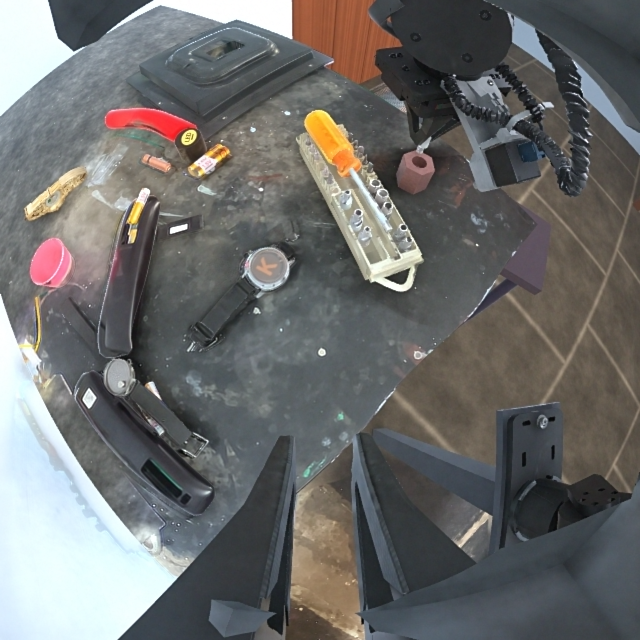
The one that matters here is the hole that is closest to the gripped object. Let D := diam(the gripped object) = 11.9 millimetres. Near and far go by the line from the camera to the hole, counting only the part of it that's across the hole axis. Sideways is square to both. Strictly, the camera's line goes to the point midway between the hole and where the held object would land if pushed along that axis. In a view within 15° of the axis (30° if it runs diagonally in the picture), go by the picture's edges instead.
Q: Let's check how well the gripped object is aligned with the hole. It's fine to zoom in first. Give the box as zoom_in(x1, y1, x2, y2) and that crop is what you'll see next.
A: zoom_in(380, 110, 480, 210)
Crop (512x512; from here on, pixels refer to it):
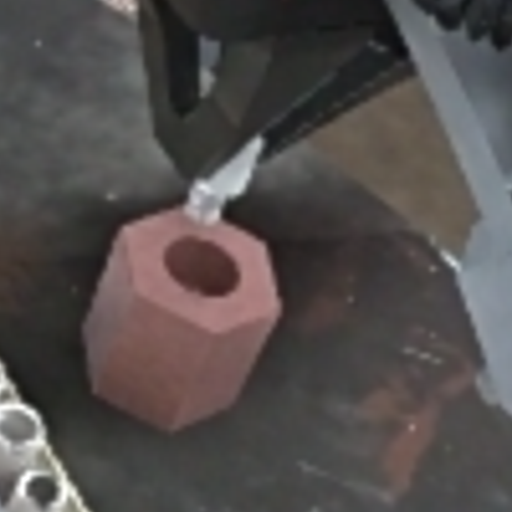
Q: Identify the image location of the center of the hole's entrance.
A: (201, 266)
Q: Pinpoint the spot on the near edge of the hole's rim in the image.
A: (191, 292)
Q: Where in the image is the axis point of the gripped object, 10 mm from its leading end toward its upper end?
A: (214, 180)
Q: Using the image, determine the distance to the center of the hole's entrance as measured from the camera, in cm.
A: 37.0 cm
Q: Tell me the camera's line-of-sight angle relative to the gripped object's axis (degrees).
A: 46
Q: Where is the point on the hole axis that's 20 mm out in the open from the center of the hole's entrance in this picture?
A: (229, 205)
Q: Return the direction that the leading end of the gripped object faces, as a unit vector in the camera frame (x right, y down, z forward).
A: [-0.02, 0.22, 0.98]
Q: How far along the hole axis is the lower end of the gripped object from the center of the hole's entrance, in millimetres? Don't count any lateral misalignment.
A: 11.6 mm
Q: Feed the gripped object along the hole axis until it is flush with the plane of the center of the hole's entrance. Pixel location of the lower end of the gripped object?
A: (186, 246)
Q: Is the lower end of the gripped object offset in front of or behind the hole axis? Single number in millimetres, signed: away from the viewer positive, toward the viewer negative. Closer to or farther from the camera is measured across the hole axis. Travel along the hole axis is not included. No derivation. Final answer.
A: 3.8
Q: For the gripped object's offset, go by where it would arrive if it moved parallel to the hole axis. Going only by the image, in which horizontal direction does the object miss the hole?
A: Leftward
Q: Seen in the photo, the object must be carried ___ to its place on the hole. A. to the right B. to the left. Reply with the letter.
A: A
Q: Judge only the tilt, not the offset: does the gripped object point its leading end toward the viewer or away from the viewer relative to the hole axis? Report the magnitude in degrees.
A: Hard to tell from this view: somewhere between 20 degrees toward and 11 degrees away. A closer look or another angle would help.
